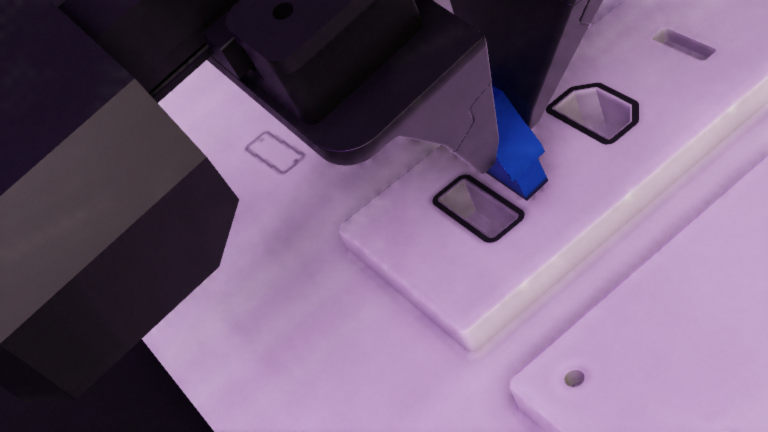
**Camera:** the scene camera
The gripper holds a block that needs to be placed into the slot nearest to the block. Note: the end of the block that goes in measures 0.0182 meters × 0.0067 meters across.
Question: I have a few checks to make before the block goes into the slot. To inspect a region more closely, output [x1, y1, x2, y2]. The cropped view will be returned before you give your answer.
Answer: [350, 10, 640, 300]
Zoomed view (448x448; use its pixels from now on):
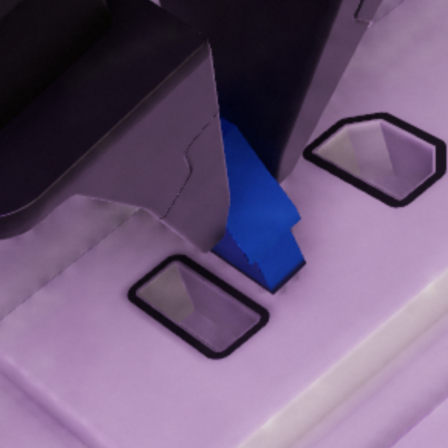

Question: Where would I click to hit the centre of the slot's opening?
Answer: (196, 304)

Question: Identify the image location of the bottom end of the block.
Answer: (248, 251)

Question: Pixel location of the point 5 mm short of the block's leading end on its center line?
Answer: (237, 229)

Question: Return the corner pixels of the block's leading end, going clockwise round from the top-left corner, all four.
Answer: (192, 239), (225, 209), (307, 263), (273, 295)

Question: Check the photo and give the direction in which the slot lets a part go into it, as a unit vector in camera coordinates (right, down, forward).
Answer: [0.34, 0.67, 0.66]

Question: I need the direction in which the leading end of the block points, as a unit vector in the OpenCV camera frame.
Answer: [0.39, 0.58, 0.71]

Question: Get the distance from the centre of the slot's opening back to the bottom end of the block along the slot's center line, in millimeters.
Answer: 2.9 mm

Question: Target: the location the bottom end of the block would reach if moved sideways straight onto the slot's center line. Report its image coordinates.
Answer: (190, 291)

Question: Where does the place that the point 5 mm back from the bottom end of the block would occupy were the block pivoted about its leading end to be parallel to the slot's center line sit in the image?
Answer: (239, 226)

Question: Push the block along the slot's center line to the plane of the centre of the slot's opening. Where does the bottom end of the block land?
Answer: (254, 265)

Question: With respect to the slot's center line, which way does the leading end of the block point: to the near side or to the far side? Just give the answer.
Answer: far side

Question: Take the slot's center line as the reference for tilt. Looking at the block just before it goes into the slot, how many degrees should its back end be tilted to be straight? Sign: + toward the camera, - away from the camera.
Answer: -4.5°

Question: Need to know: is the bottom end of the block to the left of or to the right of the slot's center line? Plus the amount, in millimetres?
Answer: right, 9.8 mm

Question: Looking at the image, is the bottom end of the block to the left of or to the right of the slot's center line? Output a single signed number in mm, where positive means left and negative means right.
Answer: -9.8

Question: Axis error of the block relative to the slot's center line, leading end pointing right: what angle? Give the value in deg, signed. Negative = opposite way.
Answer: 4.3

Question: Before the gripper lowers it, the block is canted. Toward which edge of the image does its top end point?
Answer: Left

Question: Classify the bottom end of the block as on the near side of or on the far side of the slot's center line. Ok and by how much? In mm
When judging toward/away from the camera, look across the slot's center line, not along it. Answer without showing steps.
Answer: far side, 3.4 mm

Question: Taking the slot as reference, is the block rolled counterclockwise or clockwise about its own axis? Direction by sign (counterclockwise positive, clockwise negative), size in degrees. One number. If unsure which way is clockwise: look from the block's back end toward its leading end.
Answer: -0.3

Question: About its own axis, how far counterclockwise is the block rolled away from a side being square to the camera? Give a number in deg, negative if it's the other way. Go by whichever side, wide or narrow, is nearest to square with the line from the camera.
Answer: 21.7
